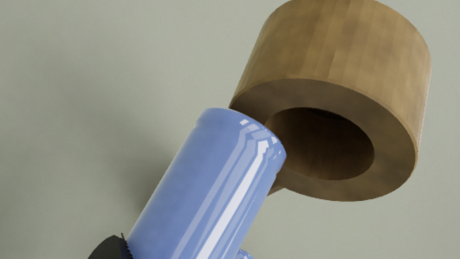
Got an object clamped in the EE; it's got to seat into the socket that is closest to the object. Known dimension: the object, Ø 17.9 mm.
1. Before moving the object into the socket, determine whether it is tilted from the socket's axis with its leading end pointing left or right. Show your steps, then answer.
Leading end at (245, 131)
20 mm back along its center line: (193, 226)
If it were straight, that would be at (210, 222)
The difference has a component of 17.2 px left
At about 5.83 px/mm, that's 17.2 / 5.83 = 3.0 mm
Its rear end leans asin(3.0 / 20) = 9° that way, so its leading end points right
Answer: right
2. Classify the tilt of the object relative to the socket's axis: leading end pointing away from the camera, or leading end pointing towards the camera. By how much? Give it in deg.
15° towards
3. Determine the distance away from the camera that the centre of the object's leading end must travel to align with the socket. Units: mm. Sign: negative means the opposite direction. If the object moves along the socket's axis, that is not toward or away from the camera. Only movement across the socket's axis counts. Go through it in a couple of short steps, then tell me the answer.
Leading end at (245, 131), socket at (317, 145)
Gap along the axis ≈ 3.6 mm
Pushed straight in, it lands at (250, 117)
Its miss has a component of 5.4 px towards the camera
Scale that way ≈ 3.18 px/mm
Offset = 5.4 / 3.18 = 1.7 mm
Answer: 1.7
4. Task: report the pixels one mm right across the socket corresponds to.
5.3
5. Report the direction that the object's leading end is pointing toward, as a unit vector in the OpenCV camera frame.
[0.46, -0.81, 0.36]
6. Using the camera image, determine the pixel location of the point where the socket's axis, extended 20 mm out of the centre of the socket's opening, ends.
(291, 236)
